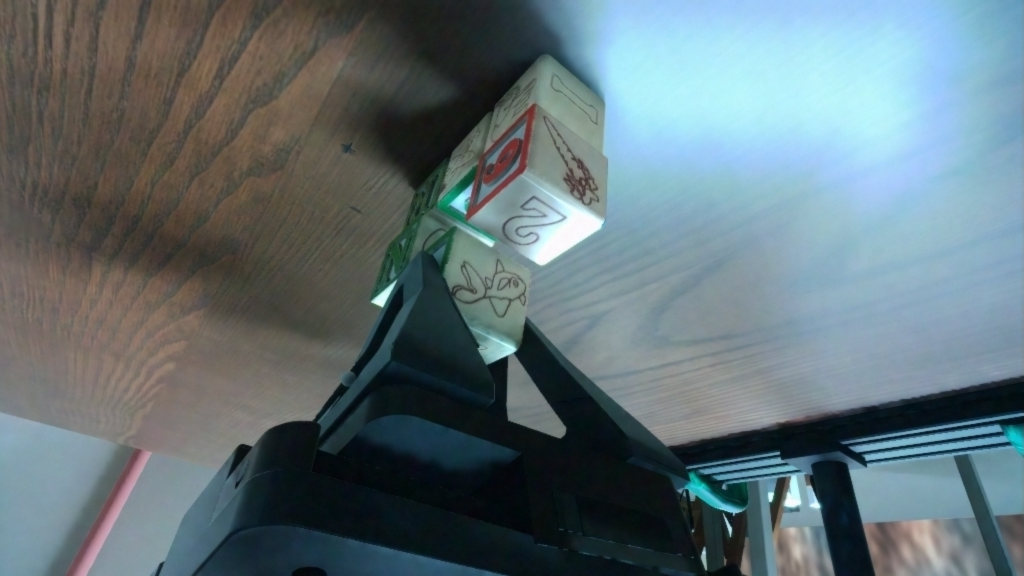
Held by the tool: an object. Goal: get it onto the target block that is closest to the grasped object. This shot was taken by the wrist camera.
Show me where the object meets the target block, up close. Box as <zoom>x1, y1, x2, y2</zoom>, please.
<zoom>360, 100, 640, 380</zoom>
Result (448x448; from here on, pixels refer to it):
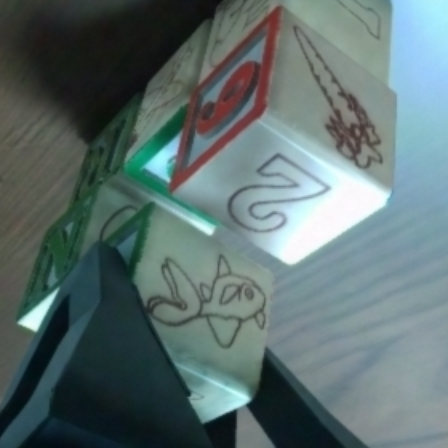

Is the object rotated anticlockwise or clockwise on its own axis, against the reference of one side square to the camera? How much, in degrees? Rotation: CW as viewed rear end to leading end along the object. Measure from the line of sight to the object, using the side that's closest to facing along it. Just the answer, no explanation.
clockwise, 26.6°

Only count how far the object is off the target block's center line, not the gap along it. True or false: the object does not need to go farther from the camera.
False

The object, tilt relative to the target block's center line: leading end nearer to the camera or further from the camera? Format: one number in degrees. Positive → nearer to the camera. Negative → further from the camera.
+0.2

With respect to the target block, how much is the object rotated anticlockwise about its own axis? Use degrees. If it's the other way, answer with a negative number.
-0.8

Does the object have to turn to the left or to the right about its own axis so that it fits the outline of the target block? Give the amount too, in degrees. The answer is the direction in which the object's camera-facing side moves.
left, 0.8°

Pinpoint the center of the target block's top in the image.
[205, 171]

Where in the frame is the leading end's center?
[175, 265]

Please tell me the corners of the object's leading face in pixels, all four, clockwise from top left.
[78, 260], [153, 196], [276, 270], [193, 321]

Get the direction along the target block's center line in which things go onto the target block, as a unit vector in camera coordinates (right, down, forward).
[0.13, -0.82, 0.56]

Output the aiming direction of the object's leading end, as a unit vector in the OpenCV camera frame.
[0.14, -0.82, 0.56]

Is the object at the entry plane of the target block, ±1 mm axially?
no

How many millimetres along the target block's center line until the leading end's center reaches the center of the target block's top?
31.0 mm
